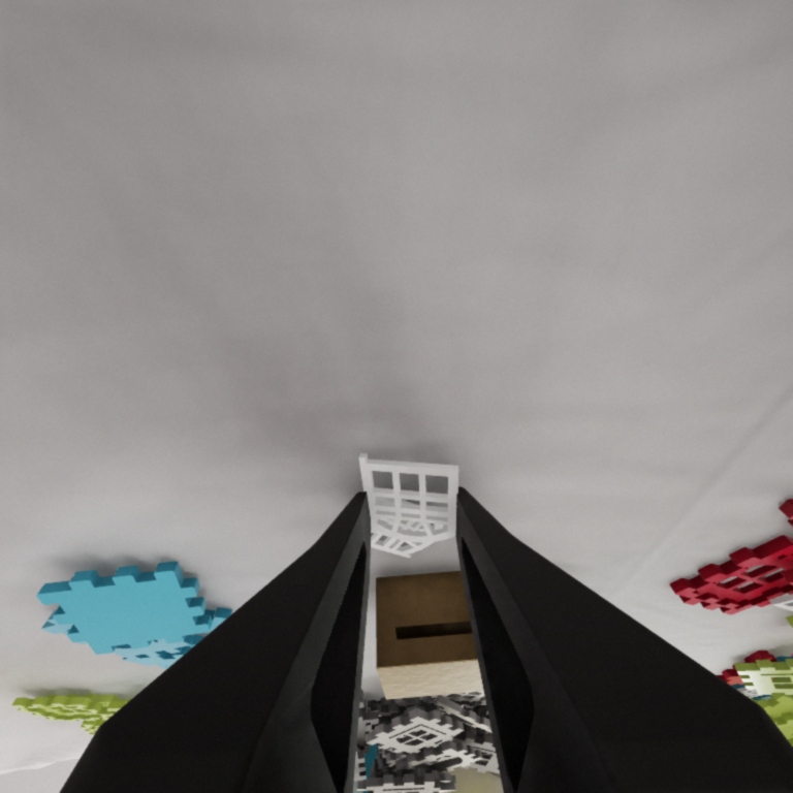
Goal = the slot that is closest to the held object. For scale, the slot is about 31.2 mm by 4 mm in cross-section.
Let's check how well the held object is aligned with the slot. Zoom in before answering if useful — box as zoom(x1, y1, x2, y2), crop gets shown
zoom(260, 420, 580, 740)
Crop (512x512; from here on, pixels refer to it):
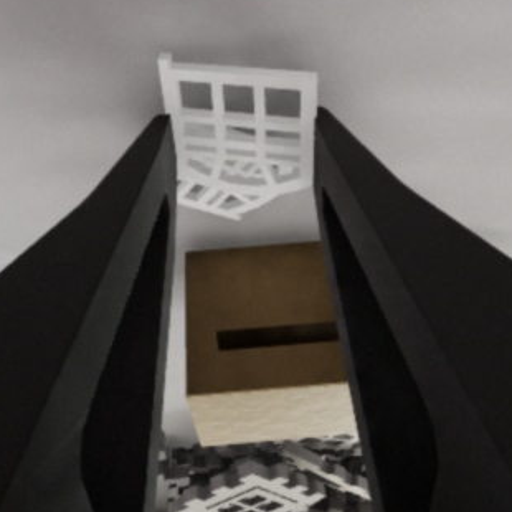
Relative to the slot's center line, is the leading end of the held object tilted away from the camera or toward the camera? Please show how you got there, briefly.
If it were straight, the held object would be seen about 30° from end-on
It's seen about 39° from end-on
Its back end leans 39 - 30 = 9° away from the camera, so its leading end points toward the camera
So: Toward
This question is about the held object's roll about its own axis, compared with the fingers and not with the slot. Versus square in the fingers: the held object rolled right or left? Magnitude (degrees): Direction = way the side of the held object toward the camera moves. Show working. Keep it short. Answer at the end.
Across its leading end, its midline runs from (209, 186) to (279, 195)
Square in the fingers, that would run from (208, 192) to (279, 189)
So it's rolled about 11° left
So: Left, 11°
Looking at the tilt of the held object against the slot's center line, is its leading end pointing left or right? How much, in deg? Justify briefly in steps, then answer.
Leading end at (244, 191)
30 mm back along its center line: (237, 81)
If it were straight, that would be at (238, 100)
The difference has a component of 1.7 px left
At about 5.49 px/mm, that's 1.7 / 5.49 = 0.3 mm
Its back end leans asin(0.3 / 30) = 1° that way, so its leading end points right
So: Right, 1°
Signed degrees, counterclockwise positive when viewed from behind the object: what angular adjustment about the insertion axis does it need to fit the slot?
+13
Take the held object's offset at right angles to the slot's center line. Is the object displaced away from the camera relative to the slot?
Yes
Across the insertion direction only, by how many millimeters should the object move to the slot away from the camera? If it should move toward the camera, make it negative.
-13.1 mm
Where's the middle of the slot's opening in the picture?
(281, 335)
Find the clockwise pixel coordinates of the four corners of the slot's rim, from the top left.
(215, 331), (345, 320), (349, 339), (216, 351)
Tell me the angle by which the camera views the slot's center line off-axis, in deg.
18°
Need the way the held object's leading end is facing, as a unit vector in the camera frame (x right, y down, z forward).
[0.07, 0.88, 0.47]
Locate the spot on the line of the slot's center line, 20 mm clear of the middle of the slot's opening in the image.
(282, 300)
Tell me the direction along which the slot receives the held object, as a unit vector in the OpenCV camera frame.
[0.06, 0.80, 0.60]
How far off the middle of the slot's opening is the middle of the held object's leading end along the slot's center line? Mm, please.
40.3 mm
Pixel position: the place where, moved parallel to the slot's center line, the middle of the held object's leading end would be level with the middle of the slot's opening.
(249, 275)
